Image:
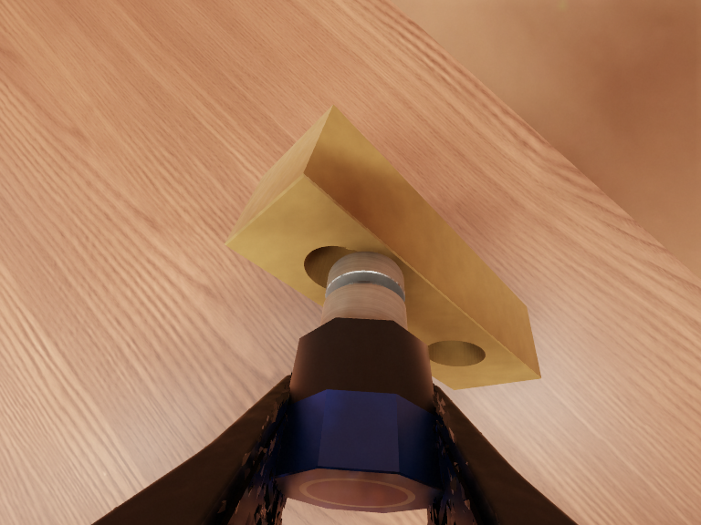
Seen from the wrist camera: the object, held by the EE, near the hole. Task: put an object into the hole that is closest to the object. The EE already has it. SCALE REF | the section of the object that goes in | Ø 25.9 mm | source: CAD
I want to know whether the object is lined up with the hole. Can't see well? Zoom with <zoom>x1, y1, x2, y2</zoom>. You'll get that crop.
<zoom>240, 150, 610, 520</zoom>
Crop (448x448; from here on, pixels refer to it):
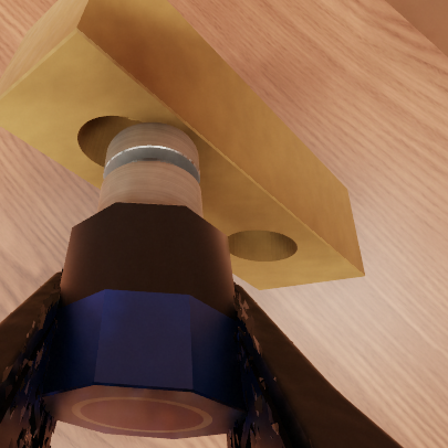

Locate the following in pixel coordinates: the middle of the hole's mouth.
(122, 146)

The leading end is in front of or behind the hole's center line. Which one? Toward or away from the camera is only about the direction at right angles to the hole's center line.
In front

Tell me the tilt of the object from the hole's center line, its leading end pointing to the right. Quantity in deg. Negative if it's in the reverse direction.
-5

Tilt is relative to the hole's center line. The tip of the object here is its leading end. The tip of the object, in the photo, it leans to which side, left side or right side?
left

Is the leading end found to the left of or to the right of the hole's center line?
Right

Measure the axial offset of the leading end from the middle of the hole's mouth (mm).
2.4 mm

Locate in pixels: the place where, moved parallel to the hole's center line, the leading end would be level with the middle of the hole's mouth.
(153, 147)

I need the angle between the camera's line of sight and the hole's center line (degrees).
53 deg

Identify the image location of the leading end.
(152, 153)

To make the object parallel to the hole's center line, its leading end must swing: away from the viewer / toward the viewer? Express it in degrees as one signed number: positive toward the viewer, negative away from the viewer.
8
